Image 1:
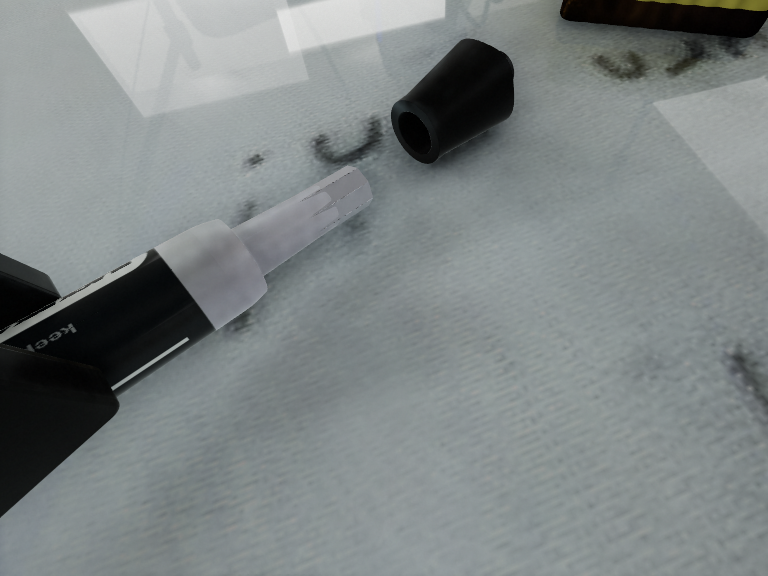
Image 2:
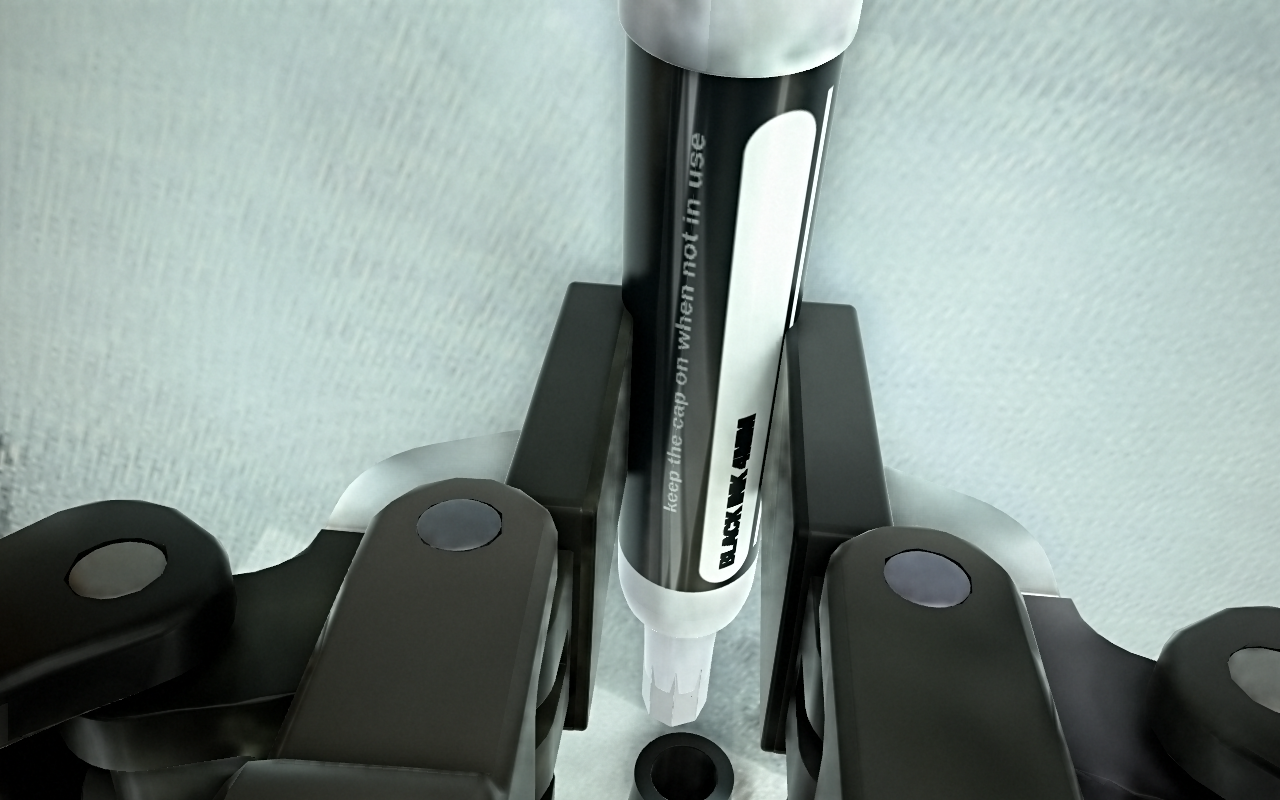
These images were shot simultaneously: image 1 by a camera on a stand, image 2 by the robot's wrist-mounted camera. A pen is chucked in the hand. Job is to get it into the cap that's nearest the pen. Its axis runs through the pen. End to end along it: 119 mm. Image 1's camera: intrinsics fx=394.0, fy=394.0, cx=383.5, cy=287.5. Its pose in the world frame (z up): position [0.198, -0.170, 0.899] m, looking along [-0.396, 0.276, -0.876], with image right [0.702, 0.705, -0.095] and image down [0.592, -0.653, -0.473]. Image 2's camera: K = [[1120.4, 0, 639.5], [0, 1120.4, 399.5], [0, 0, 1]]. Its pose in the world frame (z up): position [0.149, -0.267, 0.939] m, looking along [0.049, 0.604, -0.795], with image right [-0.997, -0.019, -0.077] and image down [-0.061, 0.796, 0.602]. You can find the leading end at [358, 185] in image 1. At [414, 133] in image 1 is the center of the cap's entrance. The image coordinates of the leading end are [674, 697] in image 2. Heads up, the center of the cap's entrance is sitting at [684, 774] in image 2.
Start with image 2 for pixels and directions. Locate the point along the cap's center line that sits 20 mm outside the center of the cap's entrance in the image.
[694, 690]

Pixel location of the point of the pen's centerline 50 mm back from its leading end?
[695, 467]

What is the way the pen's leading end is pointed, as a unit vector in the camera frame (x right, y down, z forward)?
[-0.02, 0.69, 0.72]

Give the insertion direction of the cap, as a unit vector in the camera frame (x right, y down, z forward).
[-0.05, 0.80, 0.60]

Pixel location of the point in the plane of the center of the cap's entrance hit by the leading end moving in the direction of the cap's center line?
[665, 777]

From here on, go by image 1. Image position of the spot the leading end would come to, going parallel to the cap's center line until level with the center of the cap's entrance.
[423, 136]

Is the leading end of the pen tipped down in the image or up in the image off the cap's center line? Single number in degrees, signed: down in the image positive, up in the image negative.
5

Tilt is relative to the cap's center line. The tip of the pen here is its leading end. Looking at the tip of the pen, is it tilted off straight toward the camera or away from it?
Away

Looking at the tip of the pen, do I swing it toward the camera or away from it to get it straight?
Toward

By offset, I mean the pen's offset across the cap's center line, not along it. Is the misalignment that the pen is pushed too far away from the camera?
No

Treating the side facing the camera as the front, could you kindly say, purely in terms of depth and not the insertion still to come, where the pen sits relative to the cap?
In front of it

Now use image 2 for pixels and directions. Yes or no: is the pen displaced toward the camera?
Yes

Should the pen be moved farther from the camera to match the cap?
Yes
